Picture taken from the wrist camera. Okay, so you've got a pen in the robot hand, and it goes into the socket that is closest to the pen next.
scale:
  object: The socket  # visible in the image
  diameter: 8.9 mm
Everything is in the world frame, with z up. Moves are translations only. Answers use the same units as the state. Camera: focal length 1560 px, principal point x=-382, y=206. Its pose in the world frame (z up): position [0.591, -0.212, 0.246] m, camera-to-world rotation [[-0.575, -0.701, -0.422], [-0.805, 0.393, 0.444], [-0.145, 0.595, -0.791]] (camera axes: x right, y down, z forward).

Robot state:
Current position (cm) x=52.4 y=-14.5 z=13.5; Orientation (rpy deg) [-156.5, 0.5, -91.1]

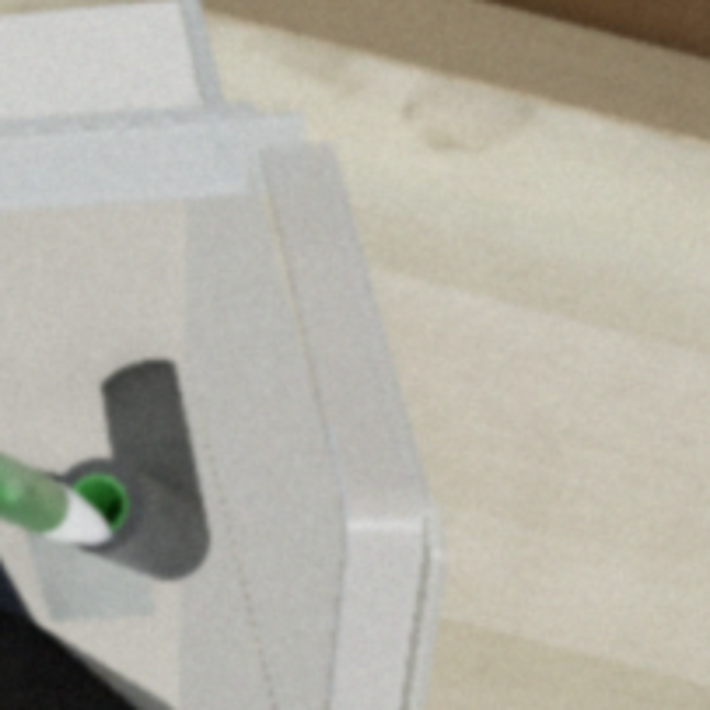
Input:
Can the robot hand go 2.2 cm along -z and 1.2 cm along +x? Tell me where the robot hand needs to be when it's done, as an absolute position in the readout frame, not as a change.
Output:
x=53.6 y=-14.5 z=11.3
